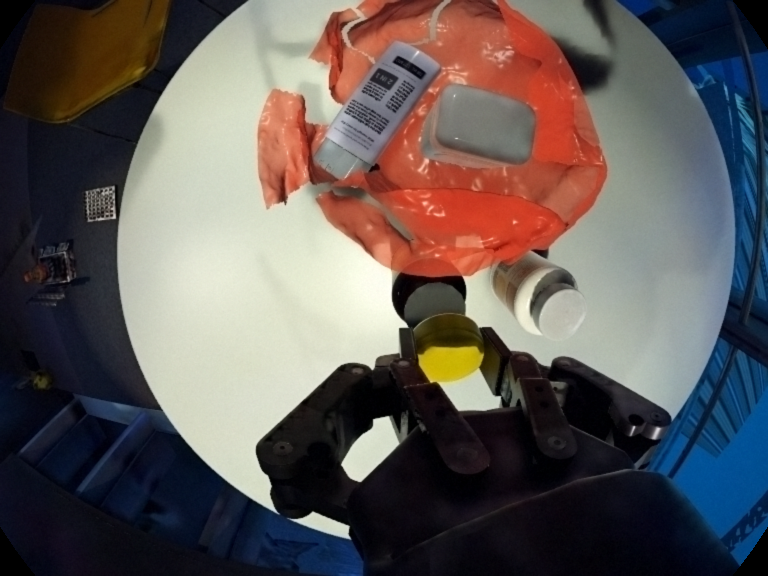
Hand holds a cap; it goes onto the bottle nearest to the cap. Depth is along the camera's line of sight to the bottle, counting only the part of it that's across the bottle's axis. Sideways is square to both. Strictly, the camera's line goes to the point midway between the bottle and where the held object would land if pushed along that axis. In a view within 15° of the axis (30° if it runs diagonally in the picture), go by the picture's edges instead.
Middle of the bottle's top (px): [435, 312]
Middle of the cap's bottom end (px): [444, 340]
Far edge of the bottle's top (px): [444, 338]
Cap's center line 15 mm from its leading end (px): [448, 361]
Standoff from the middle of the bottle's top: 12.7 mm
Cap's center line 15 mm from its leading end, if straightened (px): [449, 354]
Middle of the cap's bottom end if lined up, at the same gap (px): [438, 322]
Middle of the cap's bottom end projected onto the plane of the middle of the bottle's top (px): [441, 329]
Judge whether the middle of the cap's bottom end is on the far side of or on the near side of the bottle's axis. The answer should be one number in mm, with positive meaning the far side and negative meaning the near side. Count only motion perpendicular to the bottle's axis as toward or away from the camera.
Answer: 11.9
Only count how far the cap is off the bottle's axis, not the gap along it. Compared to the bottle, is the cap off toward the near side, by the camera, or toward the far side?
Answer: Toward the far side, 11.9 mm.
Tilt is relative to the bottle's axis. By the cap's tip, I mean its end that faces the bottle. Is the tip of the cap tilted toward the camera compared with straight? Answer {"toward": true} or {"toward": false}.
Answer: {"toward": true}
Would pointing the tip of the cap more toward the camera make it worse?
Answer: Yes
